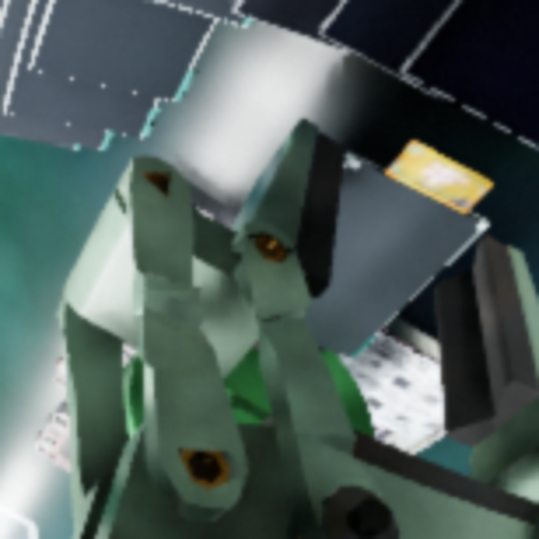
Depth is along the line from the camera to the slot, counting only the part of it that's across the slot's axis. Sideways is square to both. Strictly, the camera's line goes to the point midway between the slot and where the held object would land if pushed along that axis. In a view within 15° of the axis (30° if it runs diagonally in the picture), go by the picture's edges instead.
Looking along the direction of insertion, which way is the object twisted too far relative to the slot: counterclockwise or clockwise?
counterclockwise
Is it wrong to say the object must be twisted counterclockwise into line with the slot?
Yes
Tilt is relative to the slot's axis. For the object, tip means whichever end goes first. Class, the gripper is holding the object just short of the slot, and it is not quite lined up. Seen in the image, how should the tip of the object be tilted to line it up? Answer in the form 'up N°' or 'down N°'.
up 2°
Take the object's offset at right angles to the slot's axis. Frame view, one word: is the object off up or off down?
up
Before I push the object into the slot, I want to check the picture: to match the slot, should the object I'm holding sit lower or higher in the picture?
lower
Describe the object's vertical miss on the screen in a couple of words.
Too far up
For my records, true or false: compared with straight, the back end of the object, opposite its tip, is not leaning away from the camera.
False
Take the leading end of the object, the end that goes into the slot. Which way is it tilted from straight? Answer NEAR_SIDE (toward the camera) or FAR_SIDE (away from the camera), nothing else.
NEAR_SIDE
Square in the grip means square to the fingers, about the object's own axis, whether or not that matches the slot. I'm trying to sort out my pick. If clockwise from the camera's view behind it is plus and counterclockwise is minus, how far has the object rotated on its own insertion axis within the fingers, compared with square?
-13°
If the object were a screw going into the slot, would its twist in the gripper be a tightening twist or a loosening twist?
It would be a loosening twist of 13 degrees.
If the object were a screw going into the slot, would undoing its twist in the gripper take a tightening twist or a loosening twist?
It would take a tightening twist of 13 degrees.
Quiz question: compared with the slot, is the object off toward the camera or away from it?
Away from it
